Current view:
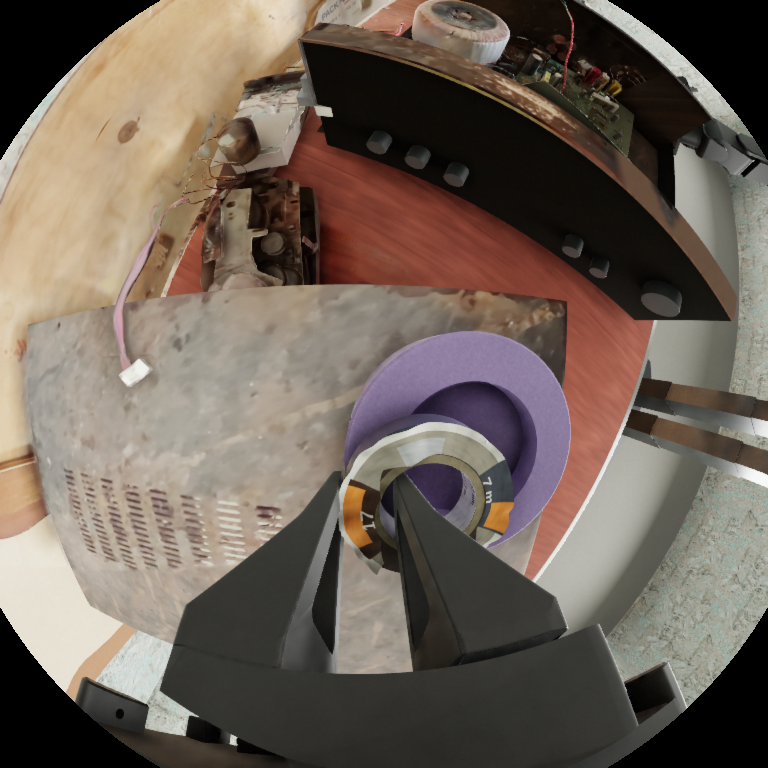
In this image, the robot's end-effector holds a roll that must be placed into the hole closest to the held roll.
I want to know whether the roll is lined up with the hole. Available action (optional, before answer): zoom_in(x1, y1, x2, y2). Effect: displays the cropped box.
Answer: zoom_in(220, 300, 620, 700)
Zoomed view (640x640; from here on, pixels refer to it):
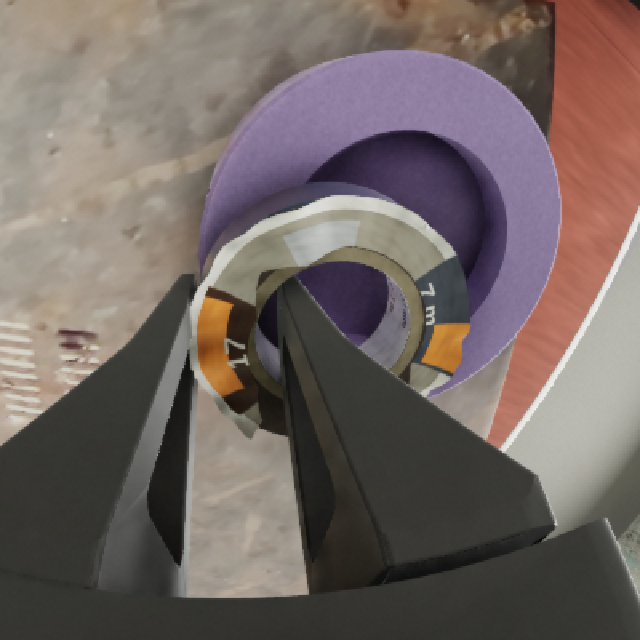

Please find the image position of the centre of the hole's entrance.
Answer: (401, 253)

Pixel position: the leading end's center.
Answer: (322, 301)

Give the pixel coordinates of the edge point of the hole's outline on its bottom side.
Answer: (390, 357)

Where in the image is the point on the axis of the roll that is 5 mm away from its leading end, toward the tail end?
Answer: (325, 309)

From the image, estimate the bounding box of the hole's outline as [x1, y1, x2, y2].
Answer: [278, 130, 507, 358]

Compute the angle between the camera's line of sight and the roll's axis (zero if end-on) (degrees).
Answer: 26 degrees

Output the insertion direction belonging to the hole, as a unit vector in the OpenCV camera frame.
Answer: [-0.05, -0.11, 0.99]

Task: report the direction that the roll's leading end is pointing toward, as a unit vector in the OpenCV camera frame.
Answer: [-0.04, -0.09, 1.00]

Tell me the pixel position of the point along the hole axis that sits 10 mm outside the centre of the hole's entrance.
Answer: (414, 267)

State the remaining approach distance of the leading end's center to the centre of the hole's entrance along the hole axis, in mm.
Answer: 3 mm

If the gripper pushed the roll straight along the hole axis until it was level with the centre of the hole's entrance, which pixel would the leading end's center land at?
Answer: (320, 296)

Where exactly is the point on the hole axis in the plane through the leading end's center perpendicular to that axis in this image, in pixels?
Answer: (404, 256)

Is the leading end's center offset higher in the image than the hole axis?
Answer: no

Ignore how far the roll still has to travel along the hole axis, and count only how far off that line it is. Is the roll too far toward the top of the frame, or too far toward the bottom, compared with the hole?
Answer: Too far toward the bottom

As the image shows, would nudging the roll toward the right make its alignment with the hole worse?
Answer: No

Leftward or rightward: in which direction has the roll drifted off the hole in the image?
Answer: Leftward

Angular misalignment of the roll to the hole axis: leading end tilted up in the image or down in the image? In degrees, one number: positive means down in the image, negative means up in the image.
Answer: +1
